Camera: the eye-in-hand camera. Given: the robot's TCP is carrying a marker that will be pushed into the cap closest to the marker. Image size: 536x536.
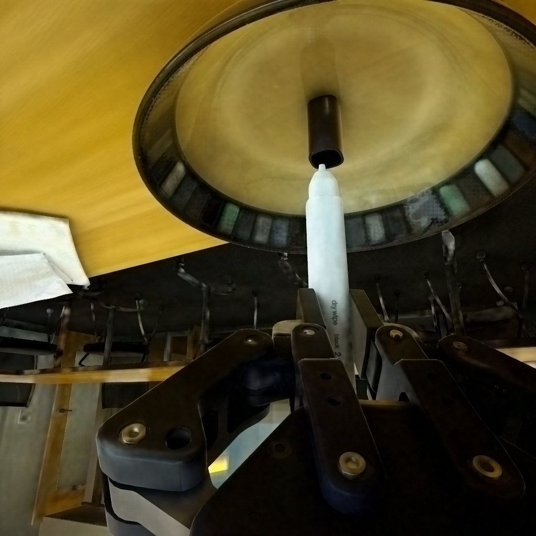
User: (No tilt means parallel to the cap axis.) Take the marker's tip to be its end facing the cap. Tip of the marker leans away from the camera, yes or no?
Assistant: Yes
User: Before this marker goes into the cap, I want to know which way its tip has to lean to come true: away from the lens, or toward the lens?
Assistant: Toward the lens
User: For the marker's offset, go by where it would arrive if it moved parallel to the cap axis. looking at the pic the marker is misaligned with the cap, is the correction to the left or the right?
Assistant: to the right
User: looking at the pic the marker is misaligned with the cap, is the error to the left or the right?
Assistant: to the left
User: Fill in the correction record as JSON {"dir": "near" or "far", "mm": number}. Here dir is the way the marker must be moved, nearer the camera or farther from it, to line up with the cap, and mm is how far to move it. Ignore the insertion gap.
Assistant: {"dir": "far", "mm": 2.0}
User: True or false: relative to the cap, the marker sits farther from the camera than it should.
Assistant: False
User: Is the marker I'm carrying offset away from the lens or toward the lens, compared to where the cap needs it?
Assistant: It's offset toward the lens.
